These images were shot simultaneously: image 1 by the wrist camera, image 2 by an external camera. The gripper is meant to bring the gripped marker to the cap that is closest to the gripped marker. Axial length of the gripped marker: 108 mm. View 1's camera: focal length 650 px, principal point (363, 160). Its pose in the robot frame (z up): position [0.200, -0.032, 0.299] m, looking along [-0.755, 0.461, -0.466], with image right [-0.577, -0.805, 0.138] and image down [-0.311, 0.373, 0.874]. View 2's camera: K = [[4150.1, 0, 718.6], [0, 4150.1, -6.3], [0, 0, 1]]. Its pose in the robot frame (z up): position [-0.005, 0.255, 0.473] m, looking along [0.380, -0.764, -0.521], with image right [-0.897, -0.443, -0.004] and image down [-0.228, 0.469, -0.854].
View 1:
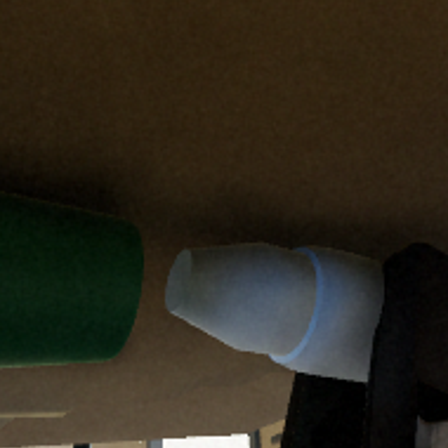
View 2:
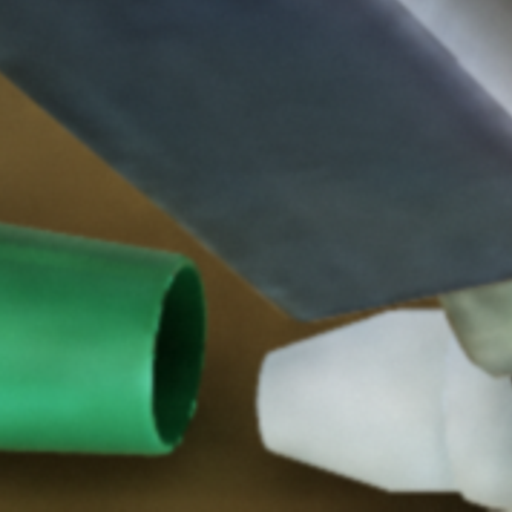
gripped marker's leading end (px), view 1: (178, 280)
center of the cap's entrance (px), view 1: (117, 288)
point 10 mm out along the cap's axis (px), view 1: (197, 295)
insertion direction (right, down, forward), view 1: [-0.78, -0.20, -0.59]
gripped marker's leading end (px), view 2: (273, 401)
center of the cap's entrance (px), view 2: (178, 355)
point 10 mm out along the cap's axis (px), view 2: (298, 367)
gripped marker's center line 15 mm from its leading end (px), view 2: (453, 400)
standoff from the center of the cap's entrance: 8 mm
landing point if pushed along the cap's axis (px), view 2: (174, 391)
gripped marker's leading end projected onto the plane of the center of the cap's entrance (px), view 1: (112, 273)
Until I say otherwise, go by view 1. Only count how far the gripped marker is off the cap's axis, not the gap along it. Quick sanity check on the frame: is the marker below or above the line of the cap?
Above
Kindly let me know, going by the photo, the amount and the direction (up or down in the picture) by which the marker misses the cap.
Up, 2 mm
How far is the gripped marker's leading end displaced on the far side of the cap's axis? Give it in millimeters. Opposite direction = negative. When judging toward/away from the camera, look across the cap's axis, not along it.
2
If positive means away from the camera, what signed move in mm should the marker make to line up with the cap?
-2 mm
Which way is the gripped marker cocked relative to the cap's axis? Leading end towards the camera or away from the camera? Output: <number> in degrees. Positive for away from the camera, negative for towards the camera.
3
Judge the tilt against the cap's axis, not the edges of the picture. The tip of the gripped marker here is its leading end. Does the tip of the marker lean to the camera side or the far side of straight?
It leans to the far side, by 3°.
